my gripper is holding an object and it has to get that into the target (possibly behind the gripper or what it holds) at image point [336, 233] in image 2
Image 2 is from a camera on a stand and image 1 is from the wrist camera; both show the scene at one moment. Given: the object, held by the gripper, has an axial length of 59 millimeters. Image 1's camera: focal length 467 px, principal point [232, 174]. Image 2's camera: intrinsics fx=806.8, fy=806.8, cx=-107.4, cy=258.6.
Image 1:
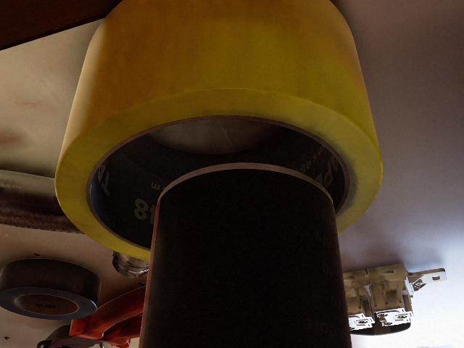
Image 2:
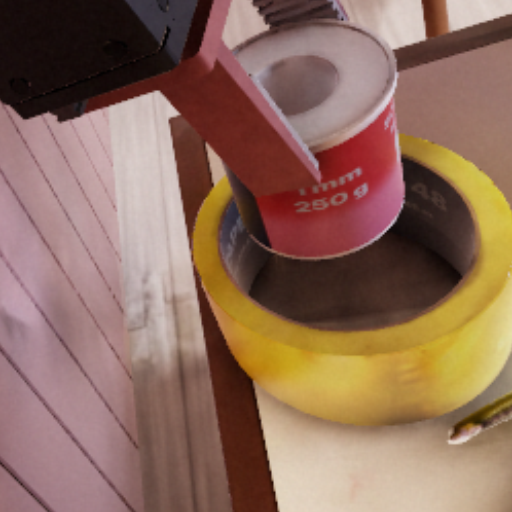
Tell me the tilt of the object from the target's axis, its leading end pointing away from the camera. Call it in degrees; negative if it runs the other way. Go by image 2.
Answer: 1

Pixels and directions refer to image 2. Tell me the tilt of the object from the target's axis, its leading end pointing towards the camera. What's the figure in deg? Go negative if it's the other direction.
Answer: -1
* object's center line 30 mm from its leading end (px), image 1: [244, 315]
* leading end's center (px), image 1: [244, 214]
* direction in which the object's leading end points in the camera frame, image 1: [0.02, -0.82, 0.57]
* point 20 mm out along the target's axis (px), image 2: [328, 197]

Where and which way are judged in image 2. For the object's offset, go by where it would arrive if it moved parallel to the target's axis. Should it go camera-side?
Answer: Yes.
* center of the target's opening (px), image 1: [214, 203]
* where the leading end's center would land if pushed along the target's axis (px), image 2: [321, 212]
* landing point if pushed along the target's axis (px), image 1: [244, 193]
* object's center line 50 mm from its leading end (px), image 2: [295, 102]
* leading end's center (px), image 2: [318, 200]
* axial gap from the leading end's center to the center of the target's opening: 7.4 mm

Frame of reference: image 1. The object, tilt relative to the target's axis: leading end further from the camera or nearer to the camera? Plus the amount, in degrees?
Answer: 0°
